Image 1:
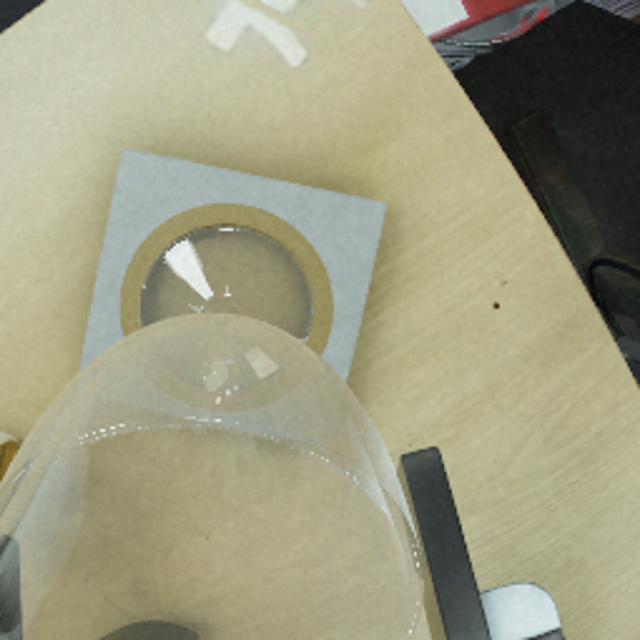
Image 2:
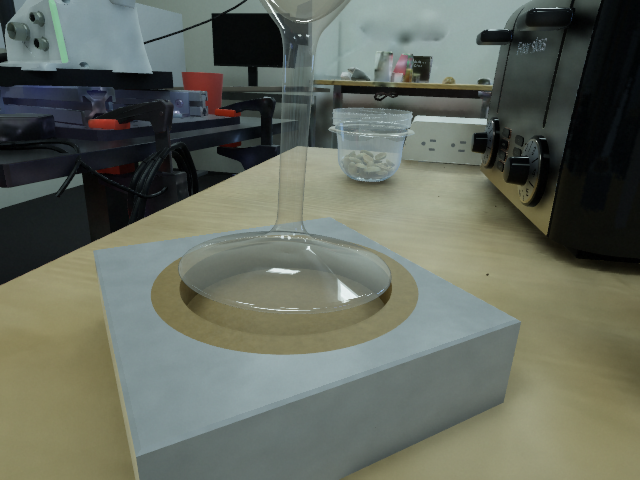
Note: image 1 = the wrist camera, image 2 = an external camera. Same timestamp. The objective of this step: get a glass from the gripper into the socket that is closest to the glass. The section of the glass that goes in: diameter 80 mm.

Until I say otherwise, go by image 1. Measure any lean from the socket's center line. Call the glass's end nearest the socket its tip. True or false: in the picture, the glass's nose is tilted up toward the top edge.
True

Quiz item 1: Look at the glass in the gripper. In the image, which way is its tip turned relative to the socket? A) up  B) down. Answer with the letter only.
A
